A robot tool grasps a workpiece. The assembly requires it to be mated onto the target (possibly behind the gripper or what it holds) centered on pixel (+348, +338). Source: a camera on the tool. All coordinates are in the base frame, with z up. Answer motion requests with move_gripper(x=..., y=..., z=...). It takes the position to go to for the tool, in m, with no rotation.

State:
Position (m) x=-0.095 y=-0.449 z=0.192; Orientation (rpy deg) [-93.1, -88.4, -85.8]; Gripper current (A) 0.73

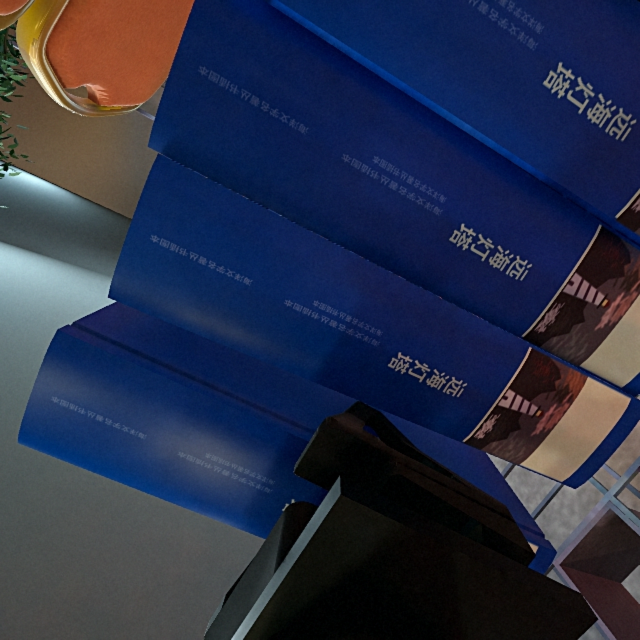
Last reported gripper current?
0.73 A
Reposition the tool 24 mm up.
move_gripper(x=-0.095, y=-0.449, z=0.216)
